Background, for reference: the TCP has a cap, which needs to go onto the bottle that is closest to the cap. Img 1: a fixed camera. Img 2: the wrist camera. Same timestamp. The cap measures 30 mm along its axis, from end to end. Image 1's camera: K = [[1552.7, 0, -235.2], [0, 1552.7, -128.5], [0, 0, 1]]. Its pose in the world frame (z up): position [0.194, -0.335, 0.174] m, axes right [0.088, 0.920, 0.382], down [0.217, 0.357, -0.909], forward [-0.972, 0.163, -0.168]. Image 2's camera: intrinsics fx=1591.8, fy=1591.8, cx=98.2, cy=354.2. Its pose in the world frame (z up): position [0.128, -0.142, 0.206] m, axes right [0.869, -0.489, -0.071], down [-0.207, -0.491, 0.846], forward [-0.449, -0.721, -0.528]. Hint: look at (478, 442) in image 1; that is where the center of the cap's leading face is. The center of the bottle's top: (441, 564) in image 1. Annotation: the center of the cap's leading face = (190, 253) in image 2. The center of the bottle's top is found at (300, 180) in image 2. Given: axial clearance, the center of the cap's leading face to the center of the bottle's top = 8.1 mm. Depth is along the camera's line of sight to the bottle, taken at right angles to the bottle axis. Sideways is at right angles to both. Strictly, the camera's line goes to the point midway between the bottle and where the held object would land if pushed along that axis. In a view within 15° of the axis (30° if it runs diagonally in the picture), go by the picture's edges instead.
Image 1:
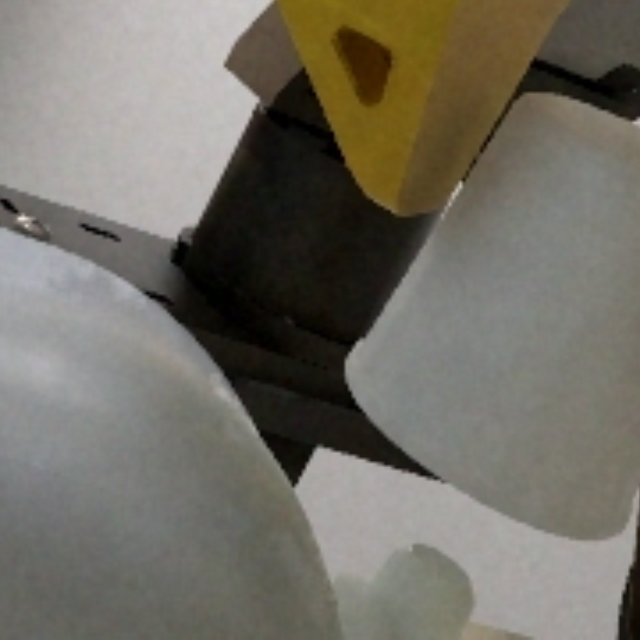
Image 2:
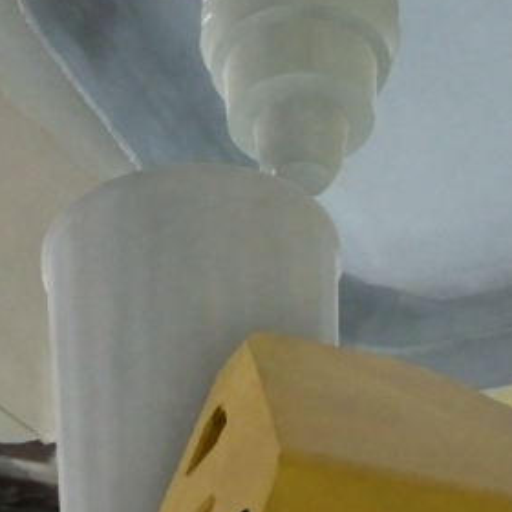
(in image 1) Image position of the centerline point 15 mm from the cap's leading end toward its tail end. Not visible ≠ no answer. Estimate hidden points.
(557, 299)
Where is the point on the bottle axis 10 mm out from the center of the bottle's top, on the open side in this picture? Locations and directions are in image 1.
(496, 463)
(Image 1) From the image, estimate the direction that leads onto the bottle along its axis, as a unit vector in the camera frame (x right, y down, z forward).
[-0.38, 0.91, 0.17]
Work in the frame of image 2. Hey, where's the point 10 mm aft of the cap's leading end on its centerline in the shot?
(194, 356)
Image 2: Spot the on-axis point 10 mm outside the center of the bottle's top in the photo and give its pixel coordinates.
(300, 277)
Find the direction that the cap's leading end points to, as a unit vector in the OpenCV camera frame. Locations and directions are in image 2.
[0.00, -0.85, 0.53]
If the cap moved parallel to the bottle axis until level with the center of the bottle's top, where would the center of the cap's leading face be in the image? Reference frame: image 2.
(194, 176)
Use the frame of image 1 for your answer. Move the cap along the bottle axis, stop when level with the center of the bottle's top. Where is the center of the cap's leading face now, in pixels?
(436, 519)
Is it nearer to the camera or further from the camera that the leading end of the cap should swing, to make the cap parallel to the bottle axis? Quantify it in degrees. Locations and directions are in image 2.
0°
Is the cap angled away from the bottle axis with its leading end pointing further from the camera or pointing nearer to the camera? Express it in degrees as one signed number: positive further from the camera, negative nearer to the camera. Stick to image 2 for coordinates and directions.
0
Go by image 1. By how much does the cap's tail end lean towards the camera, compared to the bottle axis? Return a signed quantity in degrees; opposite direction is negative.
4
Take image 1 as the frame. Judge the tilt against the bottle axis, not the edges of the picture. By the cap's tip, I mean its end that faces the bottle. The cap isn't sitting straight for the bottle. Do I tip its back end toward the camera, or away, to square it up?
Away
